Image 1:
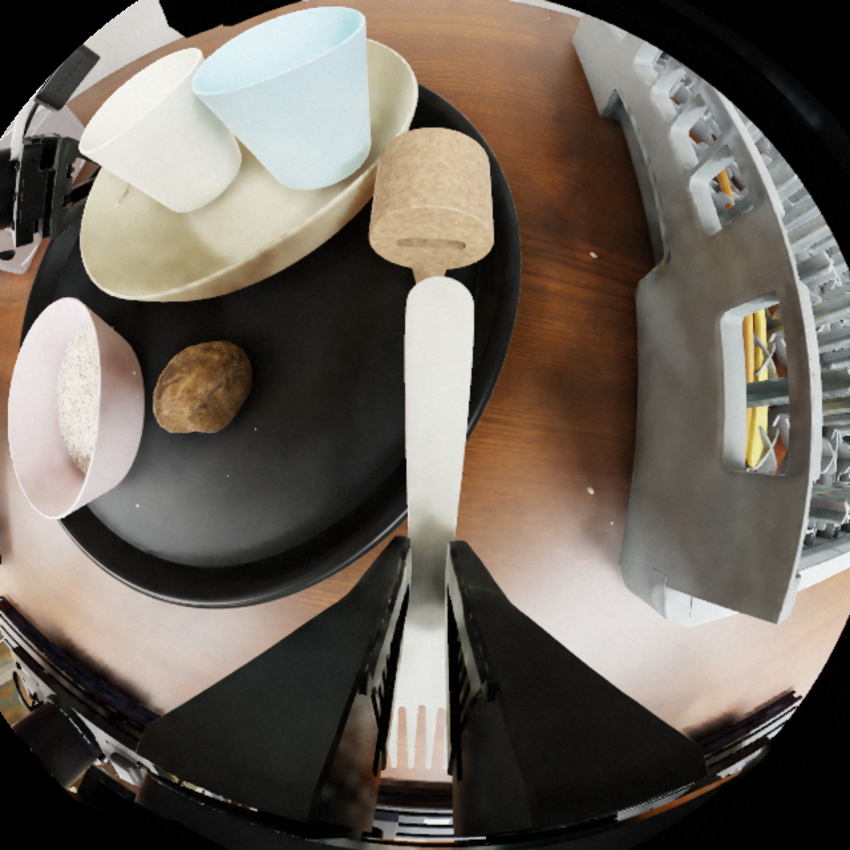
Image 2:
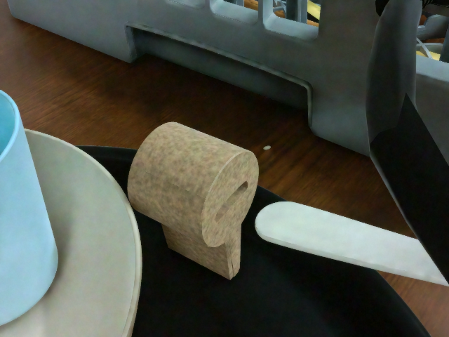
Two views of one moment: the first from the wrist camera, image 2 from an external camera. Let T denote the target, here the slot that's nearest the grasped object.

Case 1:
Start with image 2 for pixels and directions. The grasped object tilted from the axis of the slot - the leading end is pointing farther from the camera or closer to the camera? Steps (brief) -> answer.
If it were straight, the grasped object would be seen about 69° from end-on
It's seen about 61° from end-on
Its back end leans 69 - 61 = 8° closer to the camera, so its leading end points farther from the camera
Final answer: farther
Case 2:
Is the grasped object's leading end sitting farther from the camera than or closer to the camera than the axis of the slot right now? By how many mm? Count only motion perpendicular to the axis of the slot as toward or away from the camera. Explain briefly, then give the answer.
Image 2: leading end at (259, 213), slot at (232, 199)
Image 1: leading end at (441, 277), slot at (431, 243)
Let g be the gap along the axis, d the offset away from image 2's camera, and s the offset downward in image 2
s ≈ 0.6 mm
In image 2 it looks 12.5 mm out along the axis: 0.91 g + 0.41 d = 12.5
In image 1 it looks 3.9 mm across the axis (right is positive): 0.62 d - 0.79 s = 3.9
Solving: g = 10.6 mm, d = 7.1 mm
Final answer: farther, 7.1 mm
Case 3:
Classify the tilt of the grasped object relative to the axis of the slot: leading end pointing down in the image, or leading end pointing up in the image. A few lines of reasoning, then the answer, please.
Leading end at (259, 213)
50 mm back along its center line: (377, 250)
If it were straight, that would be at (376, 265)
The difference has a component of 13.8 px up in the image
At about 2.79 px/mm, that's 13.8 / 2.79 = 4.9 mm
Its back end leans asin(4.9 / 50) = 6° that way, so its leading end points down in the image
Final answer: down
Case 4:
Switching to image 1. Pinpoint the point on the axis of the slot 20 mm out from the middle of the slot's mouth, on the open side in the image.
(429, 295)
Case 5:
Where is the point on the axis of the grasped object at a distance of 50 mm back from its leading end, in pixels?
(436, 419)
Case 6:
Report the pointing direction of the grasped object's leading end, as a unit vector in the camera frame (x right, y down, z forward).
[0.05, -0.98, 0.21]
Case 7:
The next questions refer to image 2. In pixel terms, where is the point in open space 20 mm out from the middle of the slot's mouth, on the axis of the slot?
(275, 219)
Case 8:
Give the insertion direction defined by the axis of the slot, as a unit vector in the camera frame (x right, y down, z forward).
[-0.83, -0.34, 0.45]
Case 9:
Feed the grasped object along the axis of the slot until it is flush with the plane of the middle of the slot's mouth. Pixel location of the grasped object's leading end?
(237, 204)
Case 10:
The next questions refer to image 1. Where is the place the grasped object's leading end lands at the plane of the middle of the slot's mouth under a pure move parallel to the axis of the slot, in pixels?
(441, 252)
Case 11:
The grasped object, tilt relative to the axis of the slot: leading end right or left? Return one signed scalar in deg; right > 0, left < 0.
1
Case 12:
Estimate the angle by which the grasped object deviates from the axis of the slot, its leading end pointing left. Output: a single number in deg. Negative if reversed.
-1
